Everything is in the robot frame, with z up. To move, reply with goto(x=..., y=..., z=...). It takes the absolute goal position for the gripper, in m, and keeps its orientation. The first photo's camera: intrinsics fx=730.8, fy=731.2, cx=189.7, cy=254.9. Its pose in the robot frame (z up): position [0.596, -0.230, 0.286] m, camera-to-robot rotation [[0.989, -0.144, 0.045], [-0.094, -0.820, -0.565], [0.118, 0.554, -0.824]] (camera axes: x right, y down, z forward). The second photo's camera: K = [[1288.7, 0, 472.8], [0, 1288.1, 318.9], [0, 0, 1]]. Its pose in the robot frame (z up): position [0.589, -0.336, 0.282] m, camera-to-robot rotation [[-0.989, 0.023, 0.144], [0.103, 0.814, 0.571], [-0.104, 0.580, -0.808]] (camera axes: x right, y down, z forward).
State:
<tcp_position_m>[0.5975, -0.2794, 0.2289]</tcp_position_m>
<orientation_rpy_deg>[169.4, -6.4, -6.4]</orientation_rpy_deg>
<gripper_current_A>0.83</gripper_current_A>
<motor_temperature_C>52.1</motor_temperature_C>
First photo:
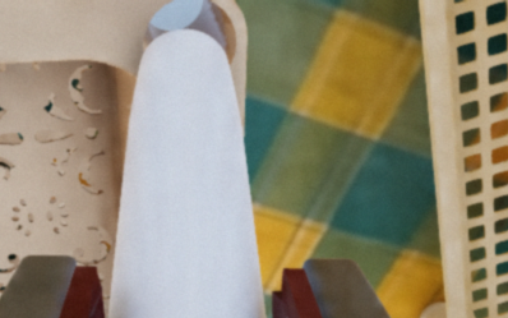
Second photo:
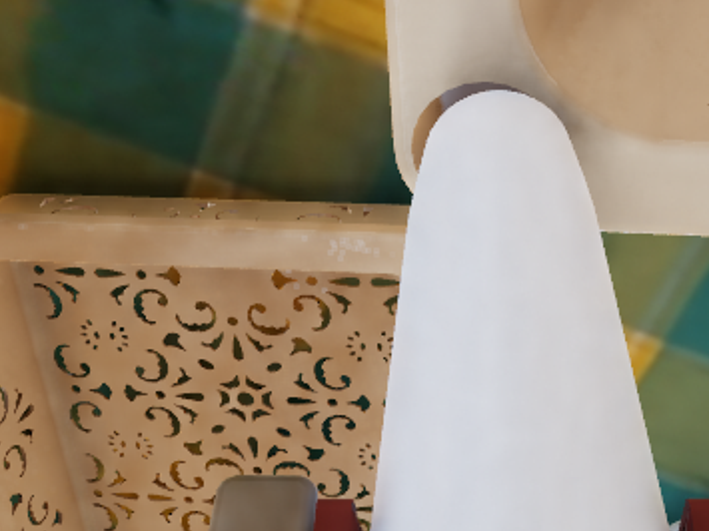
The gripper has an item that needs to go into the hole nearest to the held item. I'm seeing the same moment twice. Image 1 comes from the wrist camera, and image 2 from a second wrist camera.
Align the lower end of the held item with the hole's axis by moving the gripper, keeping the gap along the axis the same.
goto(x=0.5994, y=-0.2773, z=0.2289)
